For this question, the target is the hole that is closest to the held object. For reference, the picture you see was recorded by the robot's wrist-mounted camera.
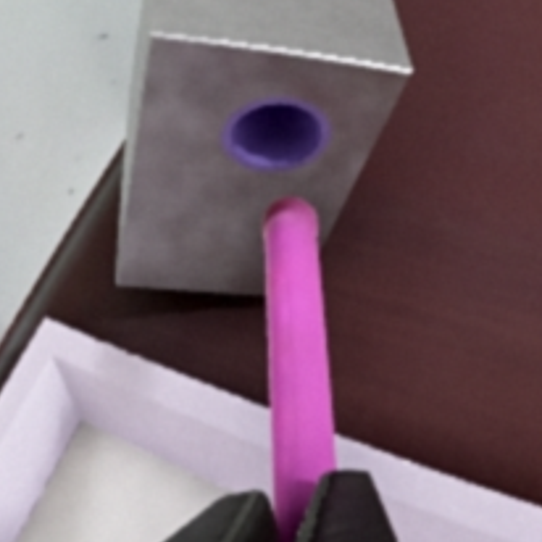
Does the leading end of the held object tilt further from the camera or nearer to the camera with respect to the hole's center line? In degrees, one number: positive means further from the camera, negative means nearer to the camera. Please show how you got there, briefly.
If it were straight, the held object would be seen about 53° from end-on
It's seen about 45° from end-on
Its tail end leans 53 - 45 = 8° nearer to the camera, so its leading end points further from the camera
=> 8

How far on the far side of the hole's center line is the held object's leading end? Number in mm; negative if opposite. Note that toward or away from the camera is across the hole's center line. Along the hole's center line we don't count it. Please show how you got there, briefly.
Leading end at (289, 211), hole at (276, 136)
Gap along the axis ≈ 10.1 mm
Pushed straight in, it lands at (284, 158)
Its miss has a component of 22.7 px further from the camera
Scale that way ≈ 4.44 px/mm
Offset = 22.7 / 4.44 = 5.1 mm
=> 5.1

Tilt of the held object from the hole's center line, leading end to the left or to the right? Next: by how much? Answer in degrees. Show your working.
Leading end at (289, 211)
30 mm back along its center line: (300, 392)
If it were straight, that would be at (307, 407)
The difference has a component of 5.9 px to the left
At about 8.28 px/mm, that's 5.9 / 8.28 = 0.7 mm
Its tail end leans asin(0.7 / 30) = 1° that way, so its leading end points to the right
=> right, 1°

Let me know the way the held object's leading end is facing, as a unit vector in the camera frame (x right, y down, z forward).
[-0.03, -0.77, 0.64]

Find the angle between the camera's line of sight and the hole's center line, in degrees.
47°

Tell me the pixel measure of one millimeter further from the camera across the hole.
4.6
